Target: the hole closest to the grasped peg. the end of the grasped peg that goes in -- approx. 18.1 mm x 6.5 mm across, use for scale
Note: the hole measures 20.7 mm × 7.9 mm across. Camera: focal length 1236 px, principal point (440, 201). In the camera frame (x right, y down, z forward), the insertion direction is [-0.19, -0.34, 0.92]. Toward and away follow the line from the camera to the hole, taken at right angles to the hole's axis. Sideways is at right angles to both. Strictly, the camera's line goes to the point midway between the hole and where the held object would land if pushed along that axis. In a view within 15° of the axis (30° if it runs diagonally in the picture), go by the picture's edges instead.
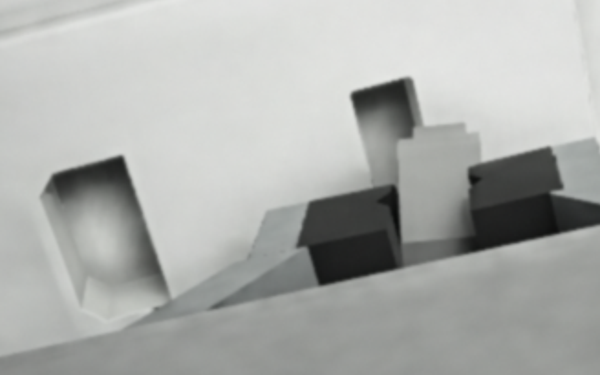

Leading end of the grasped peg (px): (446, 194)
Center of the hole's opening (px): (400, 162)
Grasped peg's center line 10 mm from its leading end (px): (447, 225)
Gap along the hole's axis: 3 mm
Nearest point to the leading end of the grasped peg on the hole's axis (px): (404, 171)
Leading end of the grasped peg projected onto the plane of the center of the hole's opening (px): (441, 186)

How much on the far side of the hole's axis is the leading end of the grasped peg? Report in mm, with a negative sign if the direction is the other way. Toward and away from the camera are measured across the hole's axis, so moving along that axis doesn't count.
5

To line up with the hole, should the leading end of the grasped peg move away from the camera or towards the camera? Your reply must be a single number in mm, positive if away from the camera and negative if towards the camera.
-5

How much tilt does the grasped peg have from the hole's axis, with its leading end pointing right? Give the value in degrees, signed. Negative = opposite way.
10

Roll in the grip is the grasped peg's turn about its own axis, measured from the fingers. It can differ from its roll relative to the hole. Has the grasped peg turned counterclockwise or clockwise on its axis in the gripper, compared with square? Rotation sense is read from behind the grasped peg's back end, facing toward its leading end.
Clockwise

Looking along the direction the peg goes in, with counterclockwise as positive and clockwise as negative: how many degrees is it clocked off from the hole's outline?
-7°

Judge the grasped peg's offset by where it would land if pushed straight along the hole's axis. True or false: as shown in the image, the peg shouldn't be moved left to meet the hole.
False
